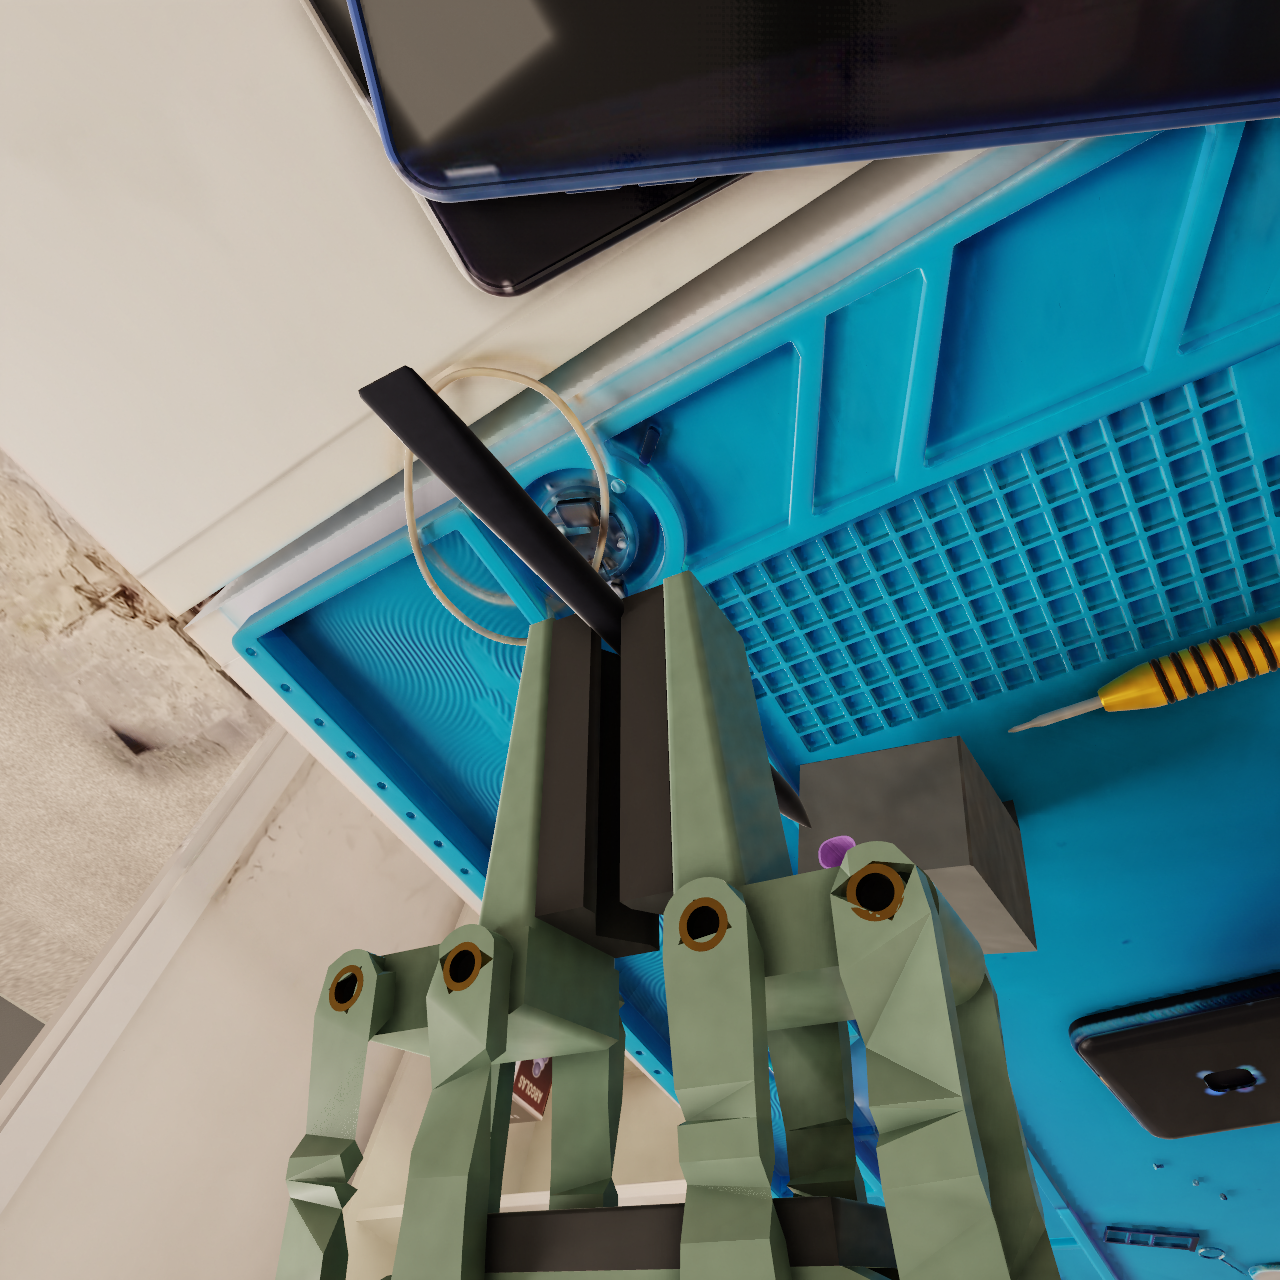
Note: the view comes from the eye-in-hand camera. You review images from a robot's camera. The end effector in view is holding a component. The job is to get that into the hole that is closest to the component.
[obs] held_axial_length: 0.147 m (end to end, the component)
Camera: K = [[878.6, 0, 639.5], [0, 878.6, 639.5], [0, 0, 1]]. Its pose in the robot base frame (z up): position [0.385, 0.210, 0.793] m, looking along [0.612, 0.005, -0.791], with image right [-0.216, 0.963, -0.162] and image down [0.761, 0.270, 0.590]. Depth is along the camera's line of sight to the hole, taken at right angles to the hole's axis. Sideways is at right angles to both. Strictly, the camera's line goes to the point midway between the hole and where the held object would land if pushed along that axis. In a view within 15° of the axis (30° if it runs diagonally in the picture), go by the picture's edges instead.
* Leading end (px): (810, 827)
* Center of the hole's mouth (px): (837, 852)
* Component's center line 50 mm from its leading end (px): (723, 736)
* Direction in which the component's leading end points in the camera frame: [0.48, 0.51, 0.71]
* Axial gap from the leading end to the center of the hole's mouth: 11 mm
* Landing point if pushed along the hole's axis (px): (829, 846)
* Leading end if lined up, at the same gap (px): (818, 833)
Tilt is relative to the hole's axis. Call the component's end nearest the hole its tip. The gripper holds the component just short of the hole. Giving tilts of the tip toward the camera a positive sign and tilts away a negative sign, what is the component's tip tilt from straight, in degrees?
-6°
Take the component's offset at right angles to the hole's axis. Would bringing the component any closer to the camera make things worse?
No
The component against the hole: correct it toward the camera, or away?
toward the camera
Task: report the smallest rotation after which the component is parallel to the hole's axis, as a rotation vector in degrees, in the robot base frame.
[4, -3, 4]
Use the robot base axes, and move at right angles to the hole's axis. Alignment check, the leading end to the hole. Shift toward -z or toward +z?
+z
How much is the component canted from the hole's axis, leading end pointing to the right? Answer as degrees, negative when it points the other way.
0
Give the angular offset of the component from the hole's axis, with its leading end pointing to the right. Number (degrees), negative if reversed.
0
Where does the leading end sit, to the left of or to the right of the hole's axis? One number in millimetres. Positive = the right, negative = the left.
0
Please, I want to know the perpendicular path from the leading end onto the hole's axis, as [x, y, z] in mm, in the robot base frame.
[-0.9, 1.7, 2.0]
